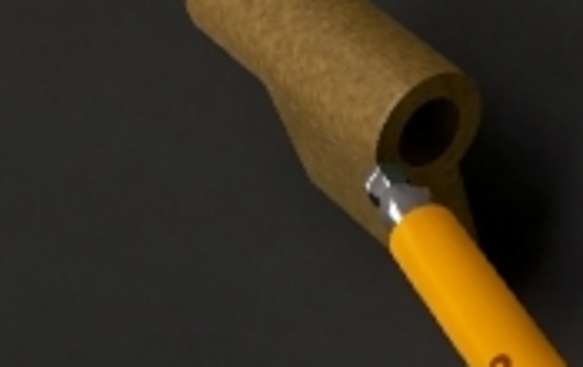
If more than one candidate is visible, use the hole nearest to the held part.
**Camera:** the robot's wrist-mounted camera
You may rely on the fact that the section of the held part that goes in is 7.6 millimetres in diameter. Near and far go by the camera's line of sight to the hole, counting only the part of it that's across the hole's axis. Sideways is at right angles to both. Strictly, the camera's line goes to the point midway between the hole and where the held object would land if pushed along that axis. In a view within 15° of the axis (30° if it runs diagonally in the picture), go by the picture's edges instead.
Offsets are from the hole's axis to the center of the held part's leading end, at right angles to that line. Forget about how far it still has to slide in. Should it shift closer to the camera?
No

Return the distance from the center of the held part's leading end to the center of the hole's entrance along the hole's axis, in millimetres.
3.0

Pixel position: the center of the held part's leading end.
(380, 175)

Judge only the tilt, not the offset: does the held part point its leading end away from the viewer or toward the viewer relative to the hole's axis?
Away

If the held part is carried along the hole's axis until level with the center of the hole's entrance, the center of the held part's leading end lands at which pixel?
(364, 162)

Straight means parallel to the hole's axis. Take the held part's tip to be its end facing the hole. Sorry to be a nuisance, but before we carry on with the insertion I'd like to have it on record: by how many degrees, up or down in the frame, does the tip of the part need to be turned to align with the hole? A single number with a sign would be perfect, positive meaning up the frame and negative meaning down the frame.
-9°

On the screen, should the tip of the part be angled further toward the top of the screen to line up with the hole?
No

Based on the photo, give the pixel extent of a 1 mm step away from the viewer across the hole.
5.7

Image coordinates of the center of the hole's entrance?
(429, 132)

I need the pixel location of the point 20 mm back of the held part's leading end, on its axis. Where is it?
(457, 282)

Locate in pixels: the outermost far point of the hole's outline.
(448, 148)

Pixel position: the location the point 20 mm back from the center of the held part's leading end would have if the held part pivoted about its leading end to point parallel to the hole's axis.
(496, 273)
